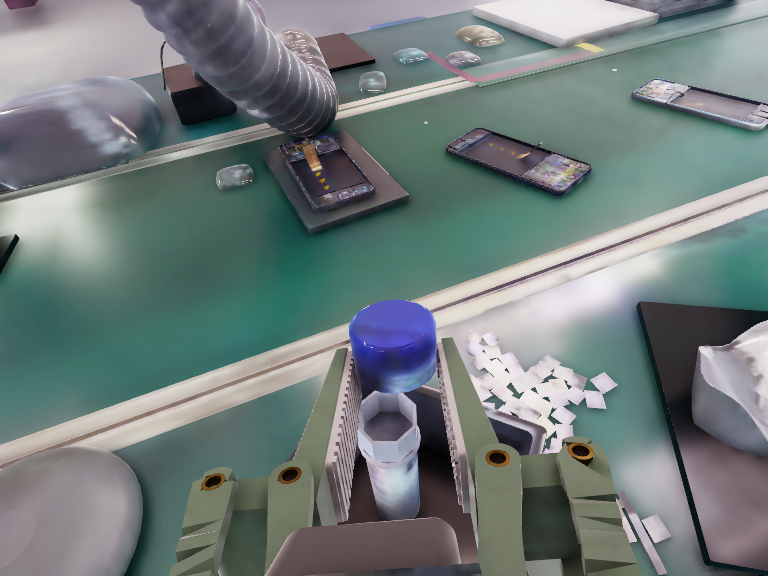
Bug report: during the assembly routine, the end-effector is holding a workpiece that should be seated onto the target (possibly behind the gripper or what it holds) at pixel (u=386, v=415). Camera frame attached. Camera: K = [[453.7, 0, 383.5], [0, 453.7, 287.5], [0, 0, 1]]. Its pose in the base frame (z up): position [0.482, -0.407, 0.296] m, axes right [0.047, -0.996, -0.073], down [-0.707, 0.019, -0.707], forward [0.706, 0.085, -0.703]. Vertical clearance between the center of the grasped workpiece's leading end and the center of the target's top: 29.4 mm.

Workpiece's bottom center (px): [395, 363]
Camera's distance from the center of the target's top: 21.2 cm
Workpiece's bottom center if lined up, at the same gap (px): [381, 378]
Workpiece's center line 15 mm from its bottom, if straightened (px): [393, 340]
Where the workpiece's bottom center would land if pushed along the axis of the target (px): [399, 400]
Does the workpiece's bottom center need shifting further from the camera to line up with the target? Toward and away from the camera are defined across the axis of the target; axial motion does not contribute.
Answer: No
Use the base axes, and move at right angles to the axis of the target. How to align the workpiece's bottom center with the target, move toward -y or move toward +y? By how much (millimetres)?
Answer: +y, 6 mm
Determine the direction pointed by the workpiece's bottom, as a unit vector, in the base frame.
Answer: [-0.20, -0.03, -0.98]
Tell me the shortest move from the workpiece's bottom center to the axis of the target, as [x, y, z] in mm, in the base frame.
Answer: [-7.7, 5.8, 0.0]
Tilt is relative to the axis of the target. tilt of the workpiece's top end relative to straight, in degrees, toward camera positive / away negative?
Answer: -12°
